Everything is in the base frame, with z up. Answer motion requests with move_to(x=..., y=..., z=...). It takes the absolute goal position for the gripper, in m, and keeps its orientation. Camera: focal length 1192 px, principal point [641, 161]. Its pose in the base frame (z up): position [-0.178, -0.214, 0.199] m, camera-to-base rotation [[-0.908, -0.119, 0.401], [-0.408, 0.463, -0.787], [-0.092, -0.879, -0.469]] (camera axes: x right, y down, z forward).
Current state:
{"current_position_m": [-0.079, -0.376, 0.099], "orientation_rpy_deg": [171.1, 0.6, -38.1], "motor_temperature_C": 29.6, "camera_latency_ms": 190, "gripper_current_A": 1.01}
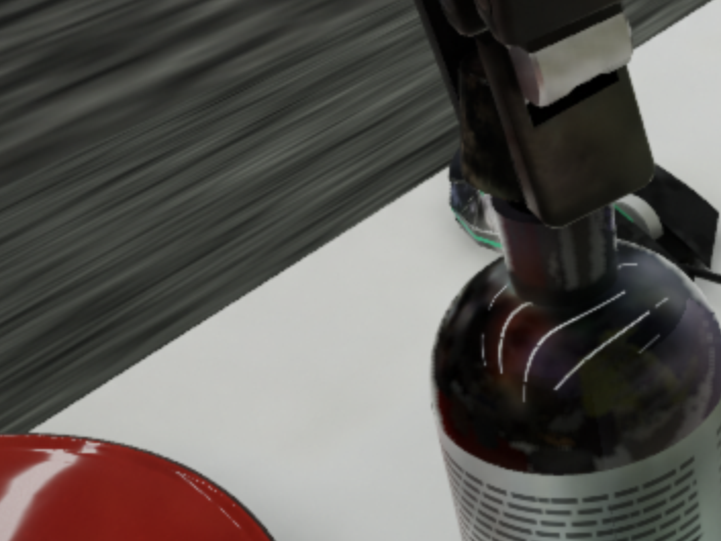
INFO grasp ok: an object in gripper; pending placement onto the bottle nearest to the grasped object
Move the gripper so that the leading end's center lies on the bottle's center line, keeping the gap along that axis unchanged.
move_to(x=-0.080, y=-0.378, z=0.099)

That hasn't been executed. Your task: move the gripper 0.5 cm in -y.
move_to(x=-0.079, y=-0.381, z=0.099)
